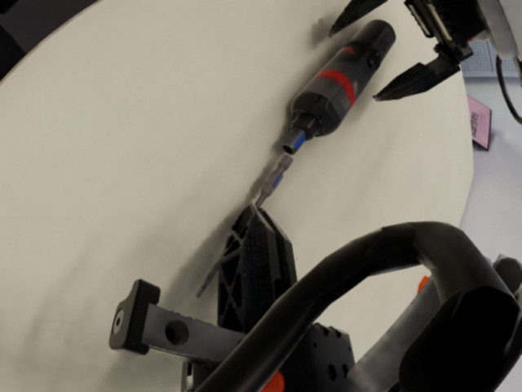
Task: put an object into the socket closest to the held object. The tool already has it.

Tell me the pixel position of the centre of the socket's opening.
[287, 149]
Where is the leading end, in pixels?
[289, 157]
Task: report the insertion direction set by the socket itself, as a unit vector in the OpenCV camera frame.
[0.59, -0.77, 0.23]
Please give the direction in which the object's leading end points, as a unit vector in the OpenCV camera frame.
[0.54, -0.83, 0.14]
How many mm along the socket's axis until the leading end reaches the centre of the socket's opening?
4 mm
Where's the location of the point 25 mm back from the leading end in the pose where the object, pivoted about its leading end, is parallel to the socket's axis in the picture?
[264, 189]
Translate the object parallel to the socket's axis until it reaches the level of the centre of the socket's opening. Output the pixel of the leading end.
[292, 152]
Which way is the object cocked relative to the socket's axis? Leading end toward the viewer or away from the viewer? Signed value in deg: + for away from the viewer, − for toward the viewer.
-6
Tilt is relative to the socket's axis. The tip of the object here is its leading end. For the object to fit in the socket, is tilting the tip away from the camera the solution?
Yes
